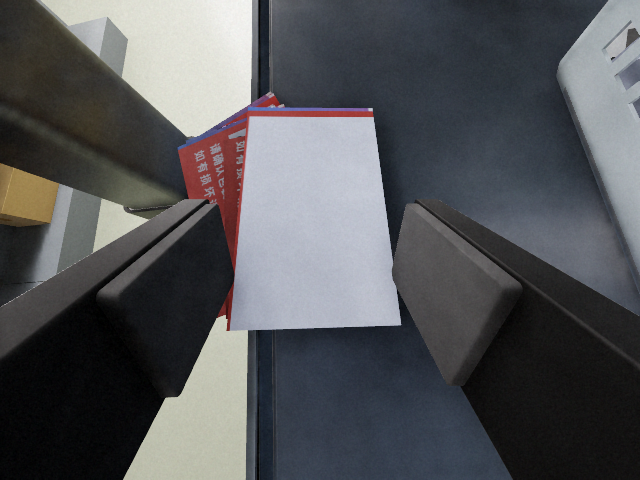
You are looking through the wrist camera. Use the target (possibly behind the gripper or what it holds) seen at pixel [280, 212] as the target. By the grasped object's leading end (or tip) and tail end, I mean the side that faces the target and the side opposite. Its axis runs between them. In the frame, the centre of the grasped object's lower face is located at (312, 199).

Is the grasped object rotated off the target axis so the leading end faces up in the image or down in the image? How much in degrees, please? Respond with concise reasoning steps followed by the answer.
Leading end at (312, 199)
10 mm back along its center line: (312, 184)
If it were straight, that would be at (307, 187)
The difference has a component of 2.9 px up in the image
At about 2.78 px/mm, that's 2.9 / 2.78 = 1.0 mm
Its tail end leans asin(1.0 / 10) = 6° that way, so its leading end points down in the image
Final answer: down, 6°

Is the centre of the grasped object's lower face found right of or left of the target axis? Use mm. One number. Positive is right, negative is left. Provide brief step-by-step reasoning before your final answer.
Leading end at (312, 199), target at (280, 212)
Gap along the axis ≈ 11.9 mm
Pushed straight on, it lands at (317, 209)
Its miss has a component of 36.4 px right
Scale that way ≈ 2.24 px/mm
Offset = 36.4 / 2.24 = 16.2 mm
Final answer: 16.2

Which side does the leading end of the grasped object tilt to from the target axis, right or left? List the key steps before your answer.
Leading end at (312, 199)
10 mm back along its center line: (312, 184)
If it were straight, that would be at (307, 187)
The difference has a component of 4.9 px right
At about 2.95 px/mm, that's 4.9 / 2.95 = 1.7 mm
Its tail end leans asin(1.7 / 10) = 10° that way, so its leading end points left
Final answer: left

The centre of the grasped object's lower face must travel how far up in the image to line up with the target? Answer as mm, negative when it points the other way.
-0.4

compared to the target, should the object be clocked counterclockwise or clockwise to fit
counterclockwise

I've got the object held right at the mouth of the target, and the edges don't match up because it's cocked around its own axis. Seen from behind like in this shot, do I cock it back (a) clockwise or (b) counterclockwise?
b

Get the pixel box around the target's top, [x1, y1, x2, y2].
[222, 118, 356, 320]

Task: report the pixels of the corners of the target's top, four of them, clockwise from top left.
(222, 139), (330, 118), (356, 307), (224, 320)

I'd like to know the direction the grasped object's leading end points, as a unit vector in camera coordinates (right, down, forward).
[-0.03, 0.31, 0.95]
